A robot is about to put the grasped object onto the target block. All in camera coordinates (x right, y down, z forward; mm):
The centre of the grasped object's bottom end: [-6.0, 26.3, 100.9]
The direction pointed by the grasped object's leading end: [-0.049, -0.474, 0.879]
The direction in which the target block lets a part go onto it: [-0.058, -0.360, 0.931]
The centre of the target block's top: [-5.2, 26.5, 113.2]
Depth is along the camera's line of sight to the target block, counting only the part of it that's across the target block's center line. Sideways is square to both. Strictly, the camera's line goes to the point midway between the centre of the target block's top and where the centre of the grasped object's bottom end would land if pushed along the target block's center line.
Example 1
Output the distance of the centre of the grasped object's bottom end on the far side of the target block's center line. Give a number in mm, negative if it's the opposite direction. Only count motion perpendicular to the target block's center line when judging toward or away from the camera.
-5
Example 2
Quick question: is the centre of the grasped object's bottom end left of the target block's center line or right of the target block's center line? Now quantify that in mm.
left, 1 mm
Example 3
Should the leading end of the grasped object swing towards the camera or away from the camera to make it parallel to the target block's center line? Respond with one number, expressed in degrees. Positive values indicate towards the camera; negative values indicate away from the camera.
-7.2
